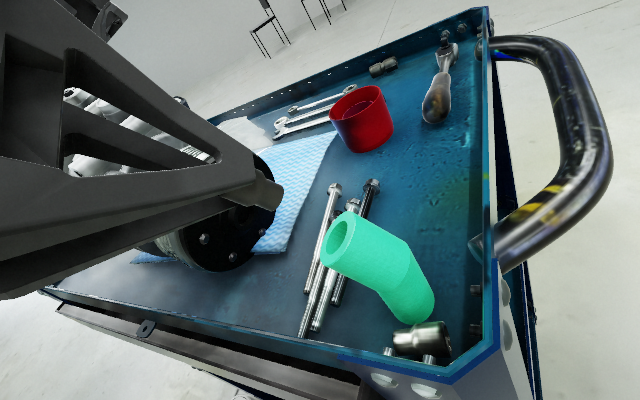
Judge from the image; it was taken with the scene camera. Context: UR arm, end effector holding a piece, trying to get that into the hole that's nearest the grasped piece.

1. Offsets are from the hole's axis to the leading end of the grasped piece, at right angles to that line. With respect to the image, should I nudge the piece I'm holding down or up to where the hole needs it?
down
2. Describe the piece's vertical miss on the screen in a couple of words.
Too far up
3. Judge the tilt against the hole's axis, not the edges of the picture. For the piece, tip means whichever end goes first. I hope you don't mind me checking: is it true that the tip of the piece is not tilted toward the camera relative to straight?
Yes
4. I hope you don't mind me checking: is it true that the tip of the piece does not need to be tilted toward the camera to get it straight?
No
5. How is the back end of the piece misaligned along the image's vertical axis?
Tilted down
